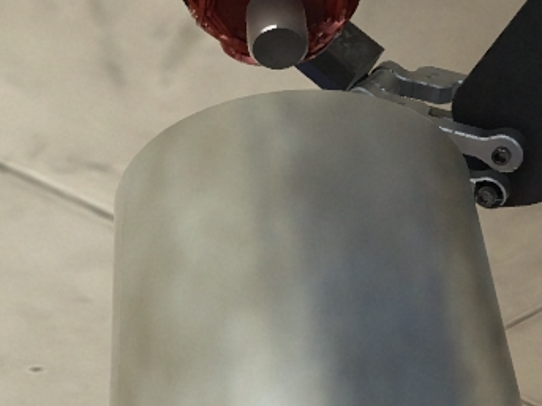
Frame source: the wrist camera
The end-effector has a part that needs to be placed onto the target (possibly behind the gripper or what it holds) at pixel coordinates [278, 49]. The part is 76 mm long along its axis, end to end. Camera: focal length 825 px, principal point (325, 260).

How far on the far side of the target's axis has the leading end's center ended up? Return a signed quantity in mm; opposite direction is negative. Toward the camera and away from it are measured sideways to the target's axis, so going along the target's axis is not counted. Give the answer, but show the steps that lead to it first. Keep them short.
Leading end at (294, 210), target at (278, 49)
Gap along the axis ≈ 35.7 mm
Pushed straight on, it lands at (281, 69)
Its miss has a component of 21.0 px farther from the camera
Scale that way ≈ 4.13 px/mm
Offset = 21.0 / 4.13 = 5.1 mm
Final answer: +5.1
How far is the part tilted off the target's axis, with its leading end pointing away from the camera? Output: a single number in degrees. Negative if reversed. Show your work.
If it were straight, the part would be seen about 50° from end-on
It's seen about 55° from end-on
Its tail end leans 55 - 50 = 5° farther from the camera, so its leading end points closer to the camera
Final answer: -5
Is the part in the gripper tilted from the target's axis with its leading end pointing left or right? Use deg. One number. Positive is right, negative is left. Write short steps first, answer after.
Leading end at (294, 210)
30 mm back along its center line: (311, 375)
If it were straight, that would be at (310, 366)
The difference has a component of 0.5 px right
At about 6.74 px/mm, that's 0.5 / 6.74 = 0.1 mm
Its tail end leans asin(0.1 / 30) = 0° that way
Final answer: 0
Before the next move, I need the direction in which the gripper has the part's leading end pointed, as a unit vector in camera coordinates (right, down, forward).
[-0.10, -0.85, 0.52]
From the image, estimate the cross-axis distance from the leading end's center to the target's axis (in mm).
5.1 mm
